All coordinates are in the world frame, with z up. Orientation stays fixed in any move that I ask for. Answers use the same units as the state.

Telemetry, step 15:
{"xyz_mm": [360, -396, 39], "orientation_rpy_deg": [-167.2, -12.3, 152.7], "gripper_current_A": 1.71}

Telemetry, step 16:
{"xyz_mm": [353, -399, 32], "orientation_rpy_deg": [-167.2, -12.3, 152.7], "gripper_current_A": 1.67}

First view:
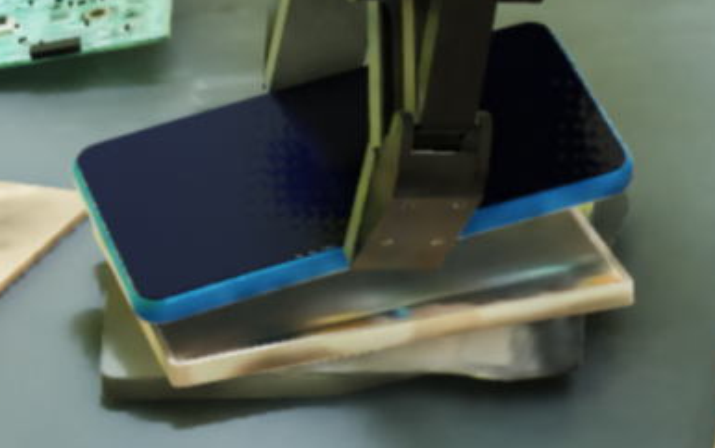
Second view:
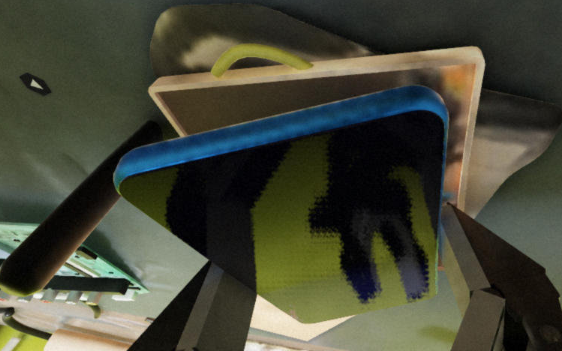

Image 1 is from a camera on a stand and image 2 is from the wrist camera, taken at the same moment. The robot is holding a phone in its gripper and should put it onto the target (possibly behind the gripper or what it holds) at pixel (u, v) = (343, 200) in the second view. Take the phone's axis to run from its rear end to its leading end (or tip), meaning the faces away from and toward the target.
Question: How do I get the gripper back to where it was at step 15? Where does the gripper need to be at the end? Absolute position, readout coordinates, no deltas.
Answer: [360, -396, 39]
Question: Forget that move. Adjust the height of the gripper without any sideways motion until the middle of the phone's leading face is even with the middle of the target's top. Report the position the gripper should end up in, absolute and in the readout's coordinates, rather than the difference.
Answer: [353, -399, 10]
